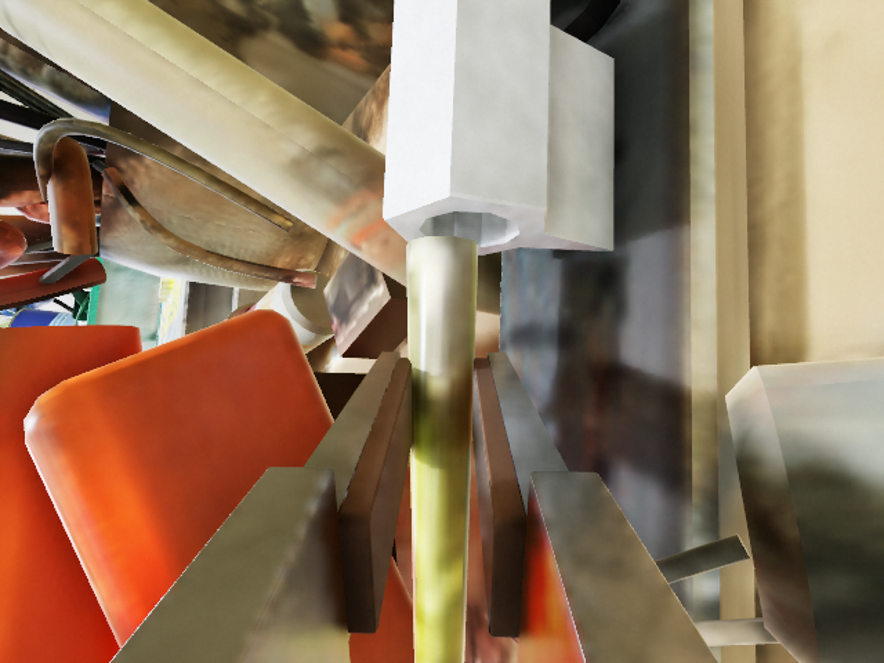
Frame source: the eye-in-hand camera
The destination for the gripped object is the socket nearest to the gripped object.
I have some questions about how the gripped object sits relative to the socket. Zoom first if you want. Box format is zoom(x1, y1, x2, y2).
zoom(280, 120, 690, 530)
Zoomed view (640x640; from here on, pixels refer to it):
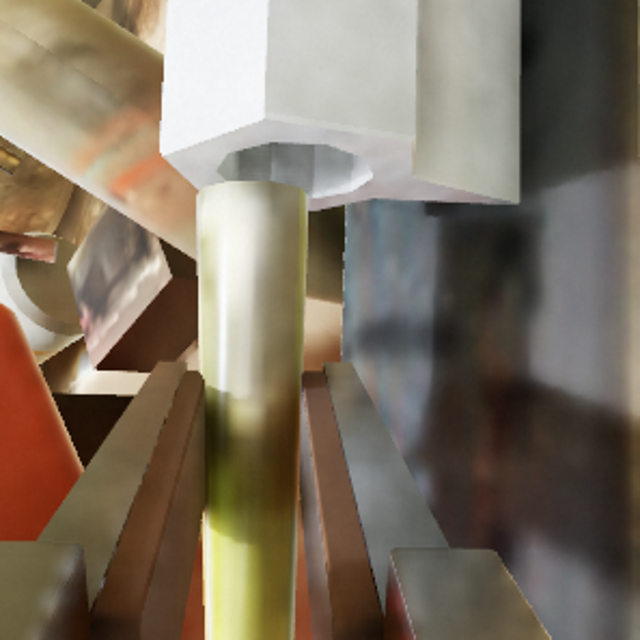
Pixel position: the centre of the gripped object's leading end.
(252, 196)
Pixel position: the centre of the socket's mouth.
(294, 173)
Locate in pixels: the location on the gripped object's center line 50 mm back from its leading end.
(249, 589)
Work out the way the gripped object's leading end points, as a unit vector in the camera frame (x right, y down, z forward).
[0.01, -1.00, 0.03]
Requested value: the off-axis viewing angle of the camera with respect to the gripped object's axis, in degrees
77°
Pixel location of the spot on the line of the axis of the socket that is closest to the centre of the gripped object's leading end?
(293, 191)
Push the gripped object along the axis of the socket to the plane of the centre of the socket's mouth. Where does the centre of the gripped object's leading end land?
(253, 179)
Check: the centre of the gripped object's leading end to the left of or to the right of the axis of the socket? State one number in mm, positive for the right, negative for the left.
-5.2
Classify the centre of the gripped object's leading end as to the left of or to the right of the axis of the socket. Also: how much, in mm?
Left, 5.2 mm
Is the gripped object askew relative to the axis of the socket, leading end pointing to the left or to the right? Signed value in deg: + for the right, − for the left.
-2
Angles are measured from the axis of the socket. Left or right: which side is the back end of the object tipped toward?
Right
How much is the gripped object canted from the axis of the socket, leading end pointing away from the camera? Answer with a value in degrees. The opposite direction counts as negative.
-4
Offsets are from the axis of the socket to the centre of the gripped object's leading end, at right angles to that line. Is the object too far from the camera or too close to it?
Too far from the camera, by 2.6 mm.
